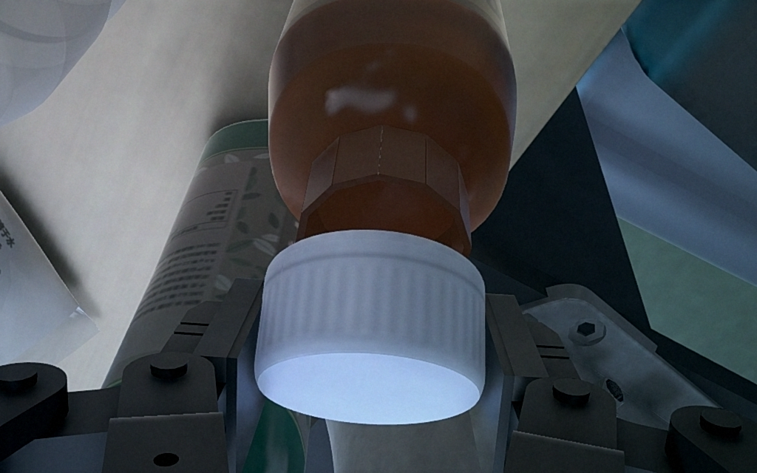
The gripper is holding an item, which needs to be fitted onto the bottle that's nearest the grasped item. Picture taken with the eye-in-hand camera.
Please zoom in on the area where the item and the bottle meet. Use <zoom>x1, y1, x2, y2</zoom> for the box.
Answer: <zoom>230, 80, 590, 440</zoom>
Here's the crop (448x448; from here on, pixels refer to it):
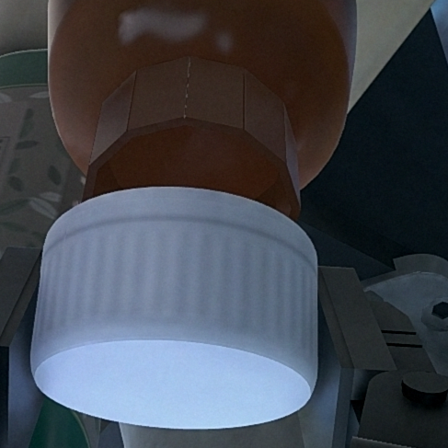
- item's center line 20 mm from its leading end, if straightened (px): (173, 349)
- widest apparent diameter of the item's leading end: 270 px
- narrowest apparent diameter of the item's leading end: 118 px
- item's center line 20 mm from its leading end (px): (172, 383)
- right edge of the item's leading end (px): (315, 257)
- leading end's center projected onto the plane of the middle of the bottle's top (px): (184, 208)
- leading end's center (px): (181, 248)

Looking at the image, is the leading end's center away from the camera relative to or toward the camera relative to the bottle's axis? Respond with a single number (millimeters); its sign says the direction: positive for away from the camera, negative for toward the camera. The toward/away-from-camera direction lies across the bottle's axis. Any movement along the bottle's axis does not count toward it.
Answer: -0.2
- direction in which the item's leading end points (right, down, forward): [0.05, -0.88, 0.48]

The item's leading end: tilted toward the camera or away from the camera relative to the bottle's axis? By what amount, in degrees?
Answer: toward, 24 deg
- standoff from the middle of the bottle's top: 9.4 mm
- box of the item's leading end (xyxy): [46, 183, 316, 301]
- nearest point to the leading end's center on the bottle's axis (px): (186, 250)
